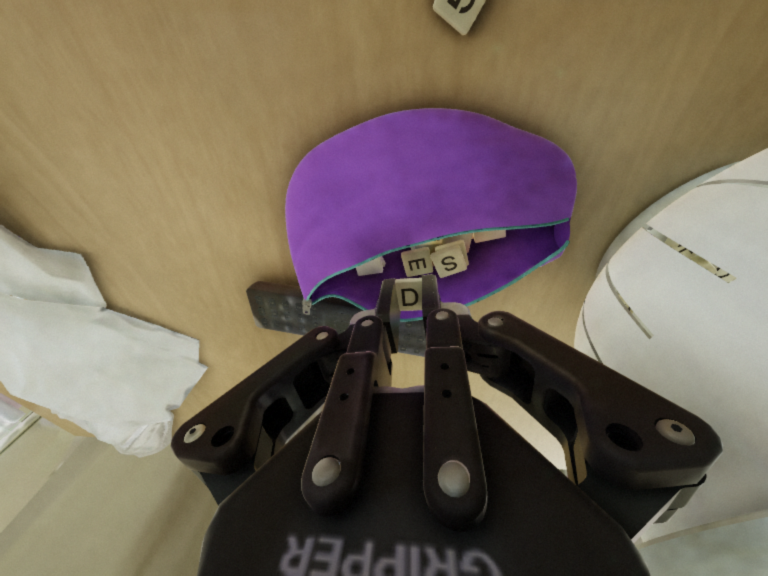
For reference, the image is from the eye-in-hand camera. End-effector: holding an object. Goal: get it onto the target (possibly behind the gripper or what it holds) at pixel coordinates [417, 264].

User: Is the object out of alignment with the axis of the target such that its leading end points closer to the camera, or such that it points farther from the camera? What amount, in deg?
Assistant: farther, 10°

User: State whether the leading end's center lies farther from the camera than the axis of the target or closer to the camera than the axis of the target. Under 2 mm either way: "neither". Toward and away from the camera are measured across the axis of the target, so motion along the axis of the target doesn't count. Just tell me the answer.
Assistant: closer

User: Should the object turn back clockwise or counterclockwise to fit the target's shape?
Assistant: counterclockwise

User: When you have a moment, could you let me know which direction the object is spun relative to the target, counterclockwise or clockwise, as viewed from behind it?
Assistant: Clockwise

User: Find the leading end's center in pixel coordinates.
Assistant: [410, 292]

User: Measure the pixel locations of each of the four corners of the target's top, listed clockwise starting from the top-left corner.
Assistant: [400, 255], [429, 249], [433, 273], [406, 278]

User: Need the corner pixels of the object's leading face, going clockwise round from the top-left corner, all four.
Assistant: [392, 278], [426, 276], [427, 306], [395, 307]

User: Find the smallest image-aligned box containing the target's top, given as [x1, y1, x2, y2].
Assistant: [400, 249, 433, 278]

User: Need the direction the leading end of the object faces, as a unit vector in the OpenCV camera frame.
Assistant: [0.11, -0.46, 0.88]

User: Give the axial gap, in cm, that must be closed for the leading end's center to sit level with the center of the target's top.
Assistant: 3.40 cm

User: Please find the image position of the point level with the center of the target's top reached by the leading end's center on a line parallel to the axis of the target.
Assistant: [410, 261]

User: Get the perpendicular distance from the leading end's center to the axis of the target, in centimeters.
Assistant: 0.55 cm

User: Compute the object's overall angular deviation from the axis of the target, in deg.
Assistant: 10°
